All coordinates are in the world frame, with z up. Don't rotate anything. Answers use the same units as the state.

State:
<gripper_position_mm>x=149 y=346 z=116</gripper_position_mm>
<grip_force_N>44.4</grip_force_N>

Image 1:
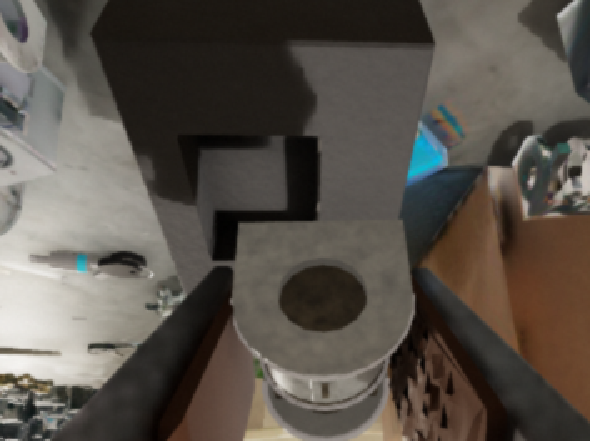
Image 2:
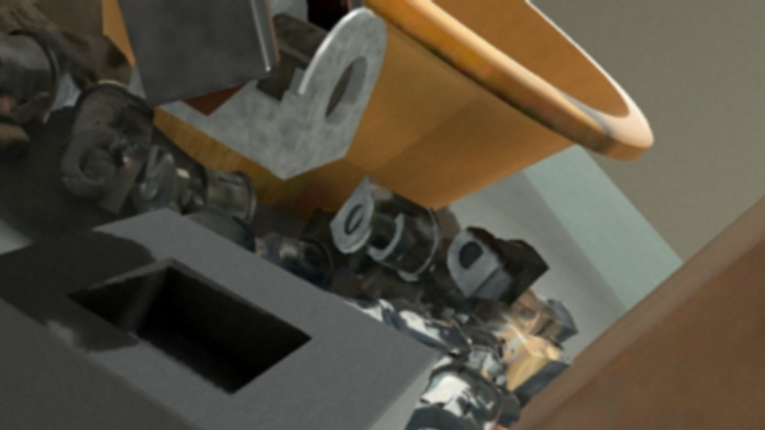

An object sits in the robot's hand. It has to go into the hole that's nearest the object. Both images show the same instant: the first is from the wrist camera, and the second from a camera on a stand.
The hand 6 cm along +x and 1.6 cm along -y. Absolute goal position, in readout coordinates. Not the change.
x=209 y=330 z=116
